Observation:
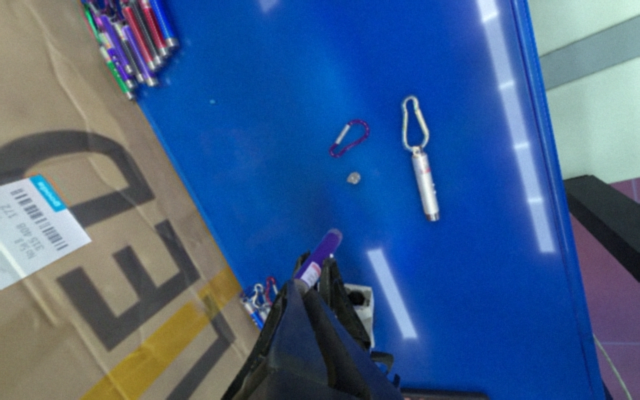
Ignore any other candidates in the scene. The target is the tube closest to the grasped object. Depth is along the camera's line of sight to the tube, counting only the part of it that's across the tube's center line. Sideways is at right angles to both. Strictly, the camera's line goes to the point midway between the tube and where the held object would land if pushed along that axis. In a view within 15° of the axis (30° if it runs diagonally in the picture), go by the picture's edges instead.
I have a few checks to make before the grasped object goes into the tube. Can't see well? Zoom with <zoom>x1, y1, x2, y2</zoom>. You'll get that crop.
<zoom>260, 240, 360, 340</zoom>
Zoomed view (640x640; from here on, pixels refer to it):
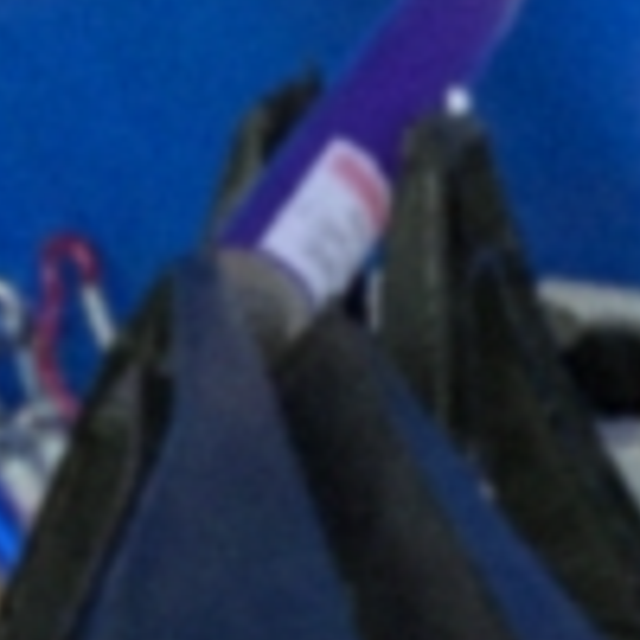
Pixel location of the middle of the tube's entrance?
[252, 302]
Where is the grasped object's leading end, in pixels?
[239, 319]
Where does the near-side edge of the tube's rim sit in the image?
[275, 267]
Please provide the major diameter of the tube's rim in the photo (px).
119 px
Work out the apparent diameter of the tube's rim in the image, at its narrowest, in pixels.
79 px
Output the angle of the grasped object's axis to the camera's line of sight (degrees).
45°
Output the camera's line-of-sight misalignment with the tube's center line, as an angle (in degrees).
50°
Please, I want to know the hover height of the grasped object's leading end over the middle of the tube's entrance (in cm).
0.2 cm
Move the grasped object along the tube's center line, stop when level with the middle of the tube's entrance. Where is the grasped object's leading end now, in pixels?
[251, 302]
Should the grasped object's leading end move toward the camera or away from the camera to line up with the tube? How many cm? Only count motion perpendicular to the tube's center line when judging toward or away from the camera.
0.0 cm
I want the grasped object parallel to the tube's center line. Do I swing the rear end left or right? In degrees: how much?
left, 23°
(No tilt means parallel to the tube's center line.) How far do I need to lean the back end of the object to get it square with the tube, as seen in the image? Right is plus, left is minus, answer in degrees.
-23°
